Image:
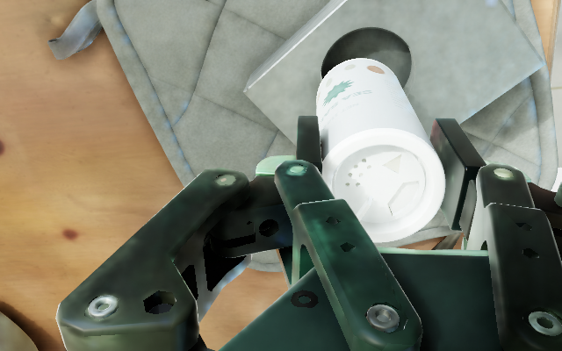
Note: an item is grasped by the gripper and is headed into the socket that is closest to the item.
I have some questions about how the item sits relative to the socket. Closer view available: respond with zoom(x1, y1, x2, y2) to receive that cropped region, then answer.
zoom(150, 0, 460, 310)
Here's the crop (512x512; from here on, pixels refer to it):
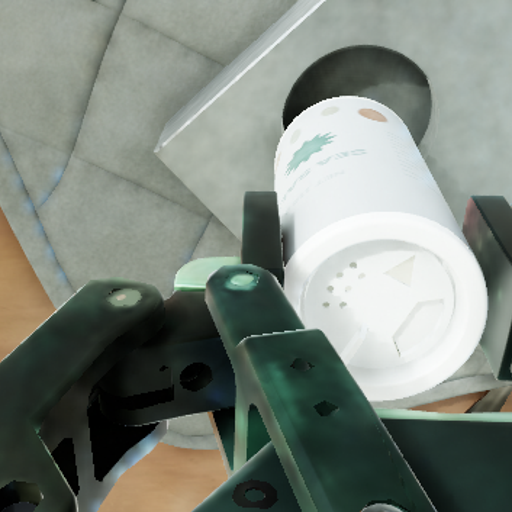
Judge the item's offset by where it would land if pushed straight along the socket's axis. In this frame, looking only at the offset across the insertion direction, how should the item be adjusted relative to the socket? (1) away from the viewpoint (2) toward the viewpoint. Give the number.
2
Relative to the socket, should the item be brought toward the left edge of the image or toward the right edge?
It should be brought toward the right edge.
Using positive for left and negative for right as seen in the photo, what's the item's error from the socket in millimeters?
+6.6 mm
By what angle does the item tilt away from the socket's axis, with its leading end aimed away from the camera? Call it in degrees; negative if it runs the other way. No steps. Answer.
+1
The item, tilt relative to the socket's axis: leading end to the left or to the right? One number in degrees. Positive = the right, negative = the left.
-1
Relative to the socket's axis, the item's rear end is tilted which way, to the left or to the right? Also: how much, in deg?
Right, 1 deg
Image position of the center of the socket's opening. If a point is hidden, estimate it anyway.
(359, 124)
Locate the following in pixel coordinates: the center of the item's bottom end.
(344, 164)
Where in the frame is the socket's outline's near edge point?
(343, 47)
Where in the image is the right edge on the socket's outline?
(438, 105)
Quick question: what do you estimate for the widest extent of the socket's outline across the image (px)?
160 px
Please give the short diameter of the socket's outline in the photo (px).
149 px
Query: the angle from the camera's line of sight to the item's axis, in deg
20 deg
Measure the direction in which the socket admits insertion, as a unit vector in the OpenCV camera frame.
[0.08, -0.49, 0.87]
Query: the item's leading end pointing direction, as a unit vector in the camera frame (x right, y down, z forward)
[0.07, -0.47, 0.88]
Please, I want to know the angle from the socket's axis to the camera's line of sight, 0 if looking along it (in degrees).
18 deg
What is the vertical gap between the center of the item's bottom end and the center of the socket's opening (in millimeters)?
3.5 mm
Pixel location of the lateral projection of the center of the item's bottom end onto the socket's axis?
(360, 128)
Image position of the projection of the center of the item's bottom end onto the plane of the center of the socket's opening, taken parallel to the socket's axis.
(343, 160)
